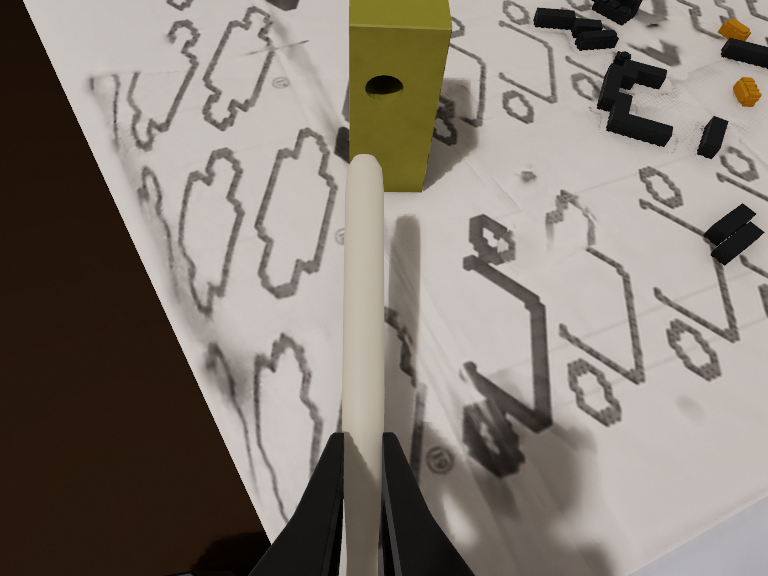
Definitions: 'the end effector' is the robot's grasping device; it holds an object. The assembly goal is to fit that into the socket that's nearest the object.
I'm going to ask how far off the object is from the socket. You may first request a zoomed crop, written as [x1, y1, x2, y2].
[200, 0, 490, 290]
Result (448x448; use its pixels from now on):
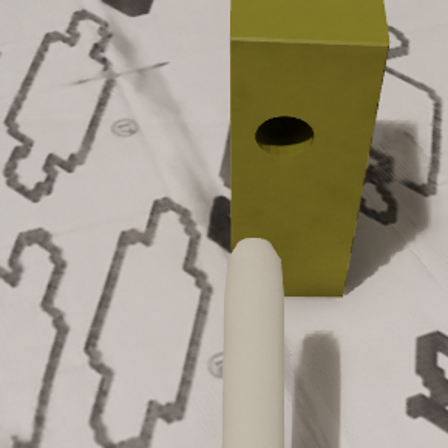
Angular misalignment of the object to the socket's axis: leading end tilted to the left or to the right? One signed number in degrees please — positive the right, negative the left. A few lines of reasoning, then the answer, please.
Leading end at (254, 244)
30 mm back along its center line: (253, 378)
If it were straight, that would be at (255, 361)
The difference has a component of 2.5 px to the left
At about 5.14 px/mm, that's 2.5 / 5.14 = 0.5 mm
Its back end leans asin(0.5 / 30) = 1° that way, so its leading end points to the right
Final answer: 1
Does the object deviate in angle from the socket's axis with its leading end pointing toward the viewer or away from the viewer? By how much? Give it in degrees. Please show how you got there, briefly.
If it were straight, the object would be seen about 46° from end-on
It's seen about 59° from end-on
Its back end leans 59 - 46 = 13° away from the viewer, so its leading end points toward the viewer
Final answer: Toward, 13°
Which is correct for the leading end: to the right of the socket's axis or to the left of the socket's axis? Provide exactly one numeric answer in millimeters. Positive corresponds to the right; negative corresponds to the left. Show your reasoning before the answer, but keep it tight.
Leading end at (254, 244), socket at (284, 136)
Gap along the axis ≈ 32.6 mm
Pushed straight in, it lands at (253, 139)
Its miss has a component of 31.1 px to the left
Scale that way ≈ 4.34 px/mm
Offset = 31.1 / 4.34 = 7.2 mm
Final answer: -7.2
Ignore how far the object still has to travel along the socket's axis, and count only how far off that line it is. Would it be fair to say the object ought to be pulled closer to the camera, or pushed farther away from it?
pulled
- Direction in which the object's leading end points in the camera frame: [-0.01, -0.96, 0.28]
